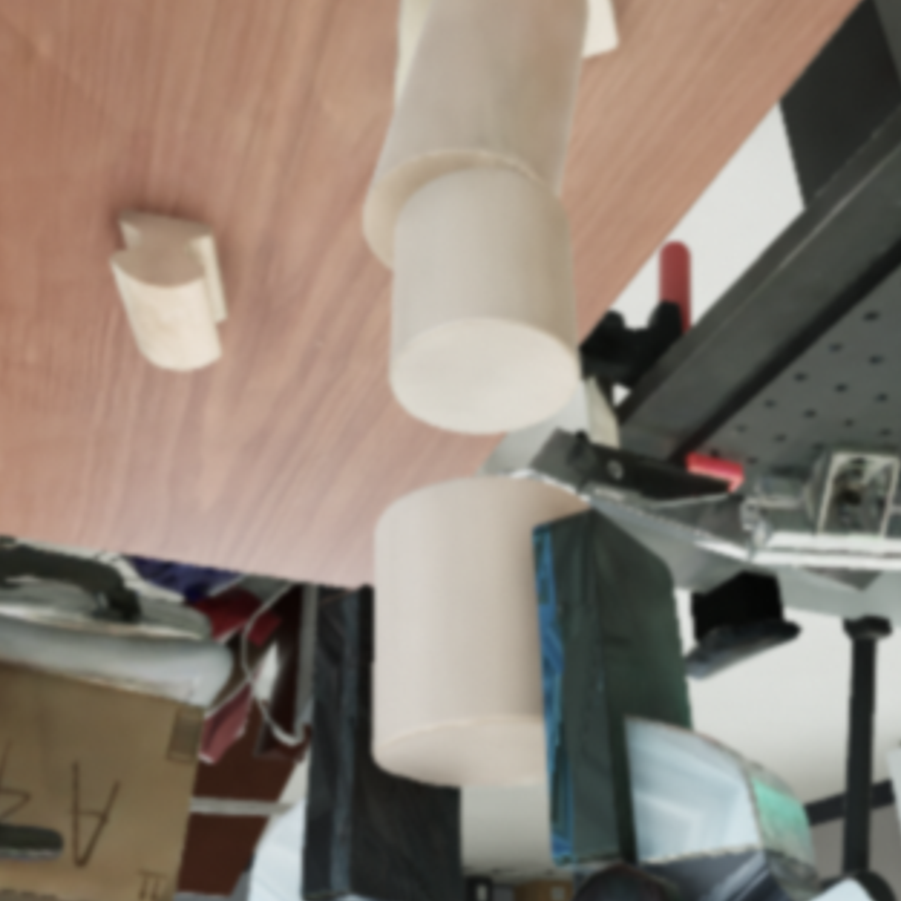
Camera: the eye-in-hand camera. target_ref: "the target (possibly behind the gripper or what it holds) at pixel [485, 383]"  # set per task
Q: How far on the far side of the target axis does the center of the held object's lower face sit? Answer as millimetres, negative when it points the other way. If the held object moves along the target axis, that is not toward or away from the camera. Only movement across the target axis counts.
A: -7.0

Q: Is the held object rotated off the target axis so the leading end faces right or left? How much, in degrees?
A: left, 1°

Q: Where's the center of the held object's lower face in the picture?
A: (486, 529)

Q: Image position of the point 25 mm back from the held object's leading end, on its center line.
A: (495, 719)

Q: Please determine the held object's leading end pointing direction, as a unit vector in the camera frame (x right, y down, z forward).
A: [-0.03, -0.87, 0.49]

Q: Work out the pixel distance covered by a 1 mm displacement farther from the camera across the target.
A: 3.9

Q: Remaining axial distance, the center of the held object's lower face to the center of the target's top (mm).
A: 28.0 mm

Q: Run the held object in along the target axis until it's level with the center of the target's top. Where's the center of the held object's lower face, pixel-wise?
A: (482, 355)
